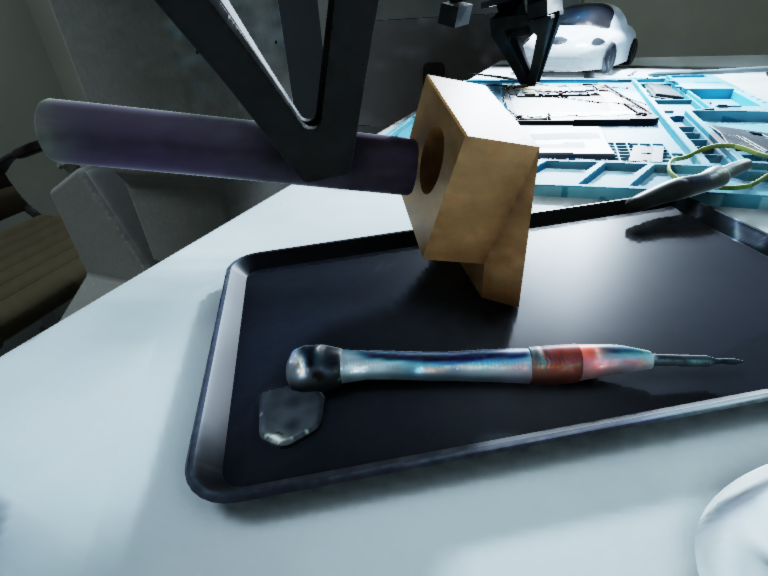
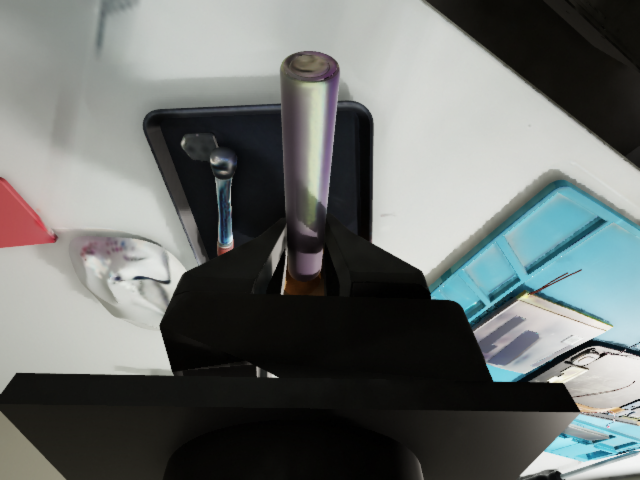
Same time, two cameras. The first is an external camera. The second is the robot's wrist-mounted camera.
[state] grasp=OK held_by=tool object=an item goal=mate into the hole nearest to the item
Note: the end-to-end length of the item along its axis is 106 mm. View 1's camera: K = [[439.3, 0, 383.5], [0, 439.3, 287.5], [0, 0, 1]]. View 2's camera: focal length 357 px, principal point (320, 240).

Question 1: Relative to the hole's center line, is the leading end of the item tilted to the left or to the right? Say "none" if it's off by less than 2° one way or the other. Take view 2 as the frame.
Left
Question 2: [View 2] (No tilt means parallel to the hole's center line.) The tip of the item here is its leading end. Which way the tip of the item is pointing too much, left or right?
It points too much to the left.
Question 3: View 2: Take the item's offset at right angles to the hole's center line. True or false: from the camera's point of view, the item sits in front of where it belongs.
False
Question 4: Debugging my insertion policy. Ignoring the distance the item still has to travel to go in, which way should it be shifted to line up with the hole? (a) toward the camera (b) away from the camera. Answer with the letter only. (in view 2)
a
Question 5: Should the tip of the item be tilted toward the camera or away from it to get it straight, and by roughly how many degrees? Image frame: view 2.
Away from the camera, 2°
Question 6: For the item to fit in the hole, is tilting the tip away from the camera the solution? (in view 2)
Yes
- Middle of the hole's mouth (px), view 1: (431, 161)
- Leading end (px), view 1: (413, 168)
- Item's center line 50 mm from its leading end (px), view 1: (252, 152)
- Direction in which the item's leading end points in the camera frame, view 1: [0.99, 0.06, 0.13]
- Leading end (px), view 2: (304, 267)
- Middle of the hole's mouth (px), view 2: (300, 277)
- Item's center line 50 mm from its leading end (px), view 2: (306, 201)
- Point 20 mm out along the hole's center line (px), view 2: (295, 258)
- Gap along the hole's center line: 4.6 mm
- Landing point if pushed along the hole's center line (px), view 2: (304, 271)
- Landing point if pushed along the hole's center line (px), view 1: (426, 169)
